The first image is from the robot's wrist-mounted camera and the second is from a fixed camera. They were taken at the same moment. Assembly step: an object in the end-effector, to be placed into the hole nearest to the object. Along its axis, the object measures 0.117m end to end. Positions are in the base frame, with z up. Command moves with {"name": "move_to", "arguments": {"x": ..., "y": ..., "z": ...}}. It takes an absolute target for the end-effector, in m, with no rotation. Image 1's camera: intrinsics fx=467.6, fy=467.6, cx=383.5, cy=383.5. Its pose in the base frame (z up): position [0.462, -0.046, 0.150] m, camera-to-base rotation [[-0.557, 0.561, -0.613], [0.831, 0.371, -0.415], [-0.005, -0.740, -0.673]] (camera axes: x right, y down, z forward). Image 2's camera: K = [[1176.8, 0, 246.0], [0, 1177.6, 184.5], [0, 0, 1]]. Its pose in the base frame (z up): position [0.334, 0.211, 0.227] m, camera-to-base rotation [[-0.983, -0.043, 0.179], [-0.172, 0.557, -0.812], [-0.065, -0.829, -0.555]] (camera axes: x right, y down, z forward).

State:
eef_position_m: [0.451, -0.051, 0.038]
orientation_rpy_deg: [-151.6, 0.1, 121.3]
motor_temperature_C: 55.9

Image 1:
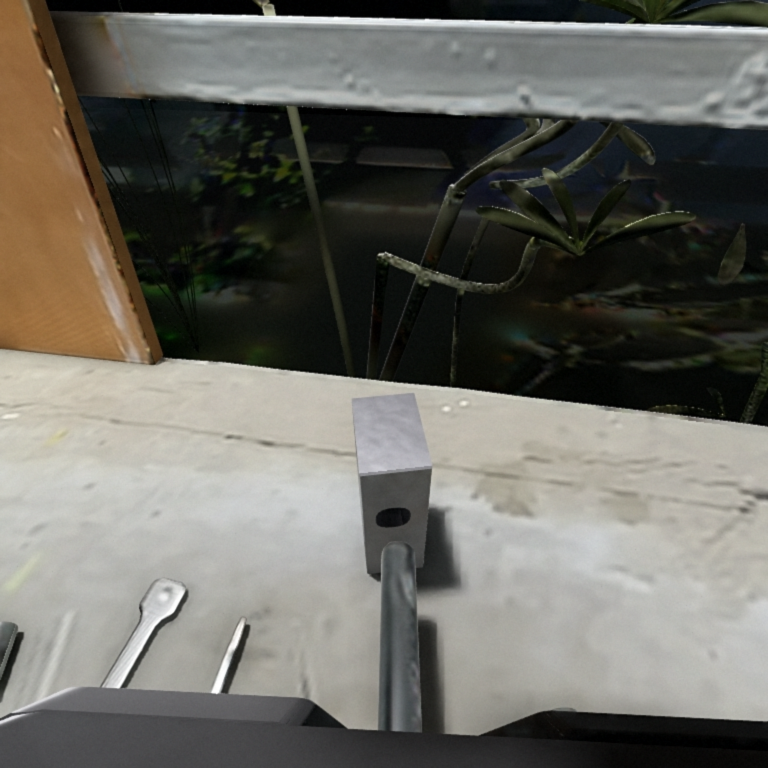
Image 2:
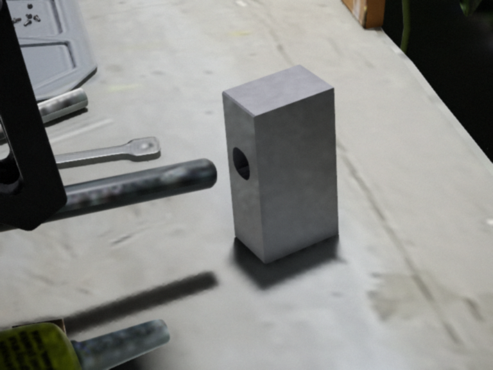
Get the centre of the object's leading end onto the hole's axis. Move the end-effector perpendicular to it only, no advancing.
{"name": "move_to", "arguments": {"x": 0.451, "y": -0.051, "z": 0.037}}
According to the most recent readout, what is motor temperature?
55.9 C
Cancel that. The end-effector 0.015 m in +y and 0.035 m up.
{"name": "move_to", "arguments": {"x": 0.451, "y": -0.036, "z": 0.073}}
